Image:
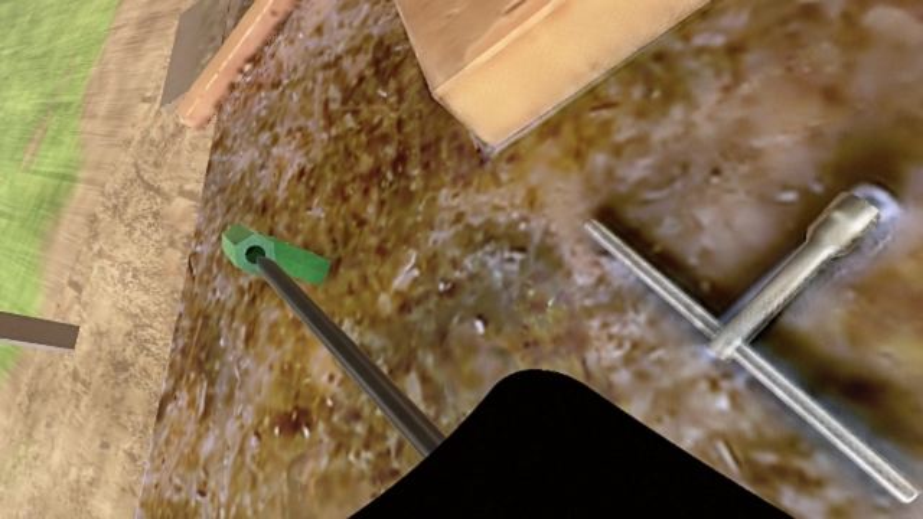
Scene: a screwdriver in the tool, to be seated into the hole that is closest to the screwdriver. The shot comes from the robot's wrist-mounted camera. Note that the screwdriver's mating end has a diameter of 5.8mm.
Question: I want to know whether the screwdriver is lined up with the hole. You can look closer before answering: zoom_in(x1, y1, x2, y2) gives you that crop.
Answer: zoom_in(160, 170, 310, 320)
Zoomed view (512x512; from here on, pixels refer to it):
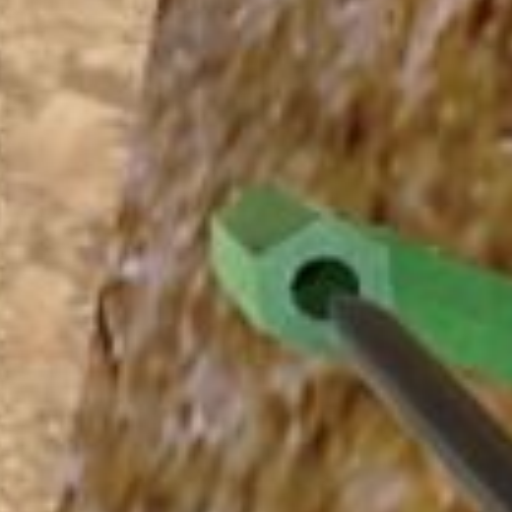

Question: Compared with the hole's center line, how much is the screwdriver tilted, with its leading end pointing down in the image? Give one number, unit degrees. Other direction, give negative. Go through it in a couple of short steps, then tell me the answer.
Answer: Leading end at [336, 299]
30 mm back along its center line: [443, 414]
If it were straight, that would be at [392, 347]
The difference has a component of 73.1 px down in the image
At about 12.02 px/mm, that's 73.1 / 12.02 = 6.1 mm
Its rear end leans asin(6.1 / 30) = 12° that way, so its leading end points up in the image
So: -12

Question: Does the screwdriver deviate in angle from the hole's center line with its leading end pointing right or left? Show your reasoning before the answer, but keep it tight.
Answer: Leading end at [336, 299]
30 mm back along its center line: [443, 414]
If it were straight, that would be at [392, 347]
The difference has a component of 49.4 px right
At about 12.64 px/mm, that's 49.4 / 12.64 = 3.9 mm
Its rear end leans asin(3.9 / 30) = 7° that way, so its leading end points left
So: left
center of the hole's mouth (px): [325, 289]
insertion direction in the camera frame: [-0.46, -0.13, 0.88]
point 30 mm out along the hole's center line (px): [377, 333]
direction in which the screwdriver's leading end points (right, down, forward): [-0.57, -0.32, 0.76]

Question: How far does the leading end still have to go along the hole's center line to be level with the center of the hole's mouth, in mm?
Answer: Unclear from nearly end-on: roughly 0 to 16 mm. A look from the side would help.
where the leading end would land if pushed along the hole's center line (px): [325, 289]
